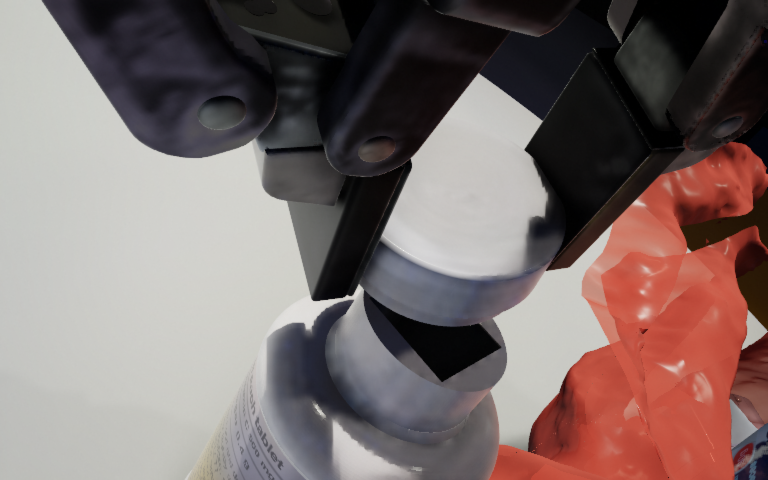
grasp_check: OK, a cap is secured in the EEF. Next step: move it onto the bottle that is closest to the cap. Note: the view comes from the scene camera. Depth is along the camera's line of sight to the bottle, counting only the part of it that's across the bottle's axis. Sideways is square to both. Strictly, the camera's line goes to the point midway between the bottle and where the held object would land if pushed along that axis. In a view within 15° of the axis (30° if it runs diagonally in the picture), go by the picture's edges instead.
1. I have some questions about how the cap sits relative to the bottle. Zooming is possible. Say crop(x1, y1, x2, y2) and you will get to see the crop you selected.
crop(160, 40, 500, 380)
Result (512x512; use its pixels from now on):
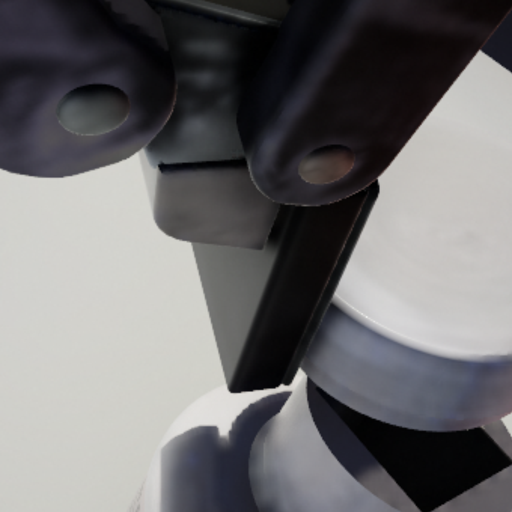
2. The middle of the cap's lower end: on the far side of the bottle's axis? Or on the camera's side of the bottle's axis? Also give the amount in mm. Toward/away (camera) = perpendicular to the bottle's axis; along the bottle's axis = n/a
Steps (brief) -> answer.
Lower end at x=410, y=309, bottle at x=417, y=426
Gap along the axis ≈ 12.4 mm
Pushed straight on, it lands at x=364, y=376
Its miss has a component of 9.1 px away from the camera
Scale that way ≈ 4.51 px/mm
Offset = 9.1 / 4.51 = 2.0 mm
Answer: Far side, 2.0 mm
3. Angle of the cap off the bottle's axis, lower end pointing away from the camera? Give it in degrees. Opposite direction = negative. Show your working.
If it were straight, the cap would be seen about 59° from end-on
It's seen about 44° from end-on
Its top leans 59 - 44 = 15° towards the camera, so its lower end points away from the camera
Answer: 15
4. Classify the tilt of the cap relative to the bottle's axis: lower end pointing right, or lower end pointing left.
Right
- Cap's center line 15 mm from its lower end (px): x=447, y=225
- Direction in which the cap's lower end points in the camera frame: [-0.22, 0.65, 0.73]
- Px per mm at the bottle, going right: 7.8
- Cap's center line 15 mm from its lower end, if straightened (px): x=473, y=219
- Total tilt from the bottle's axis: 17°
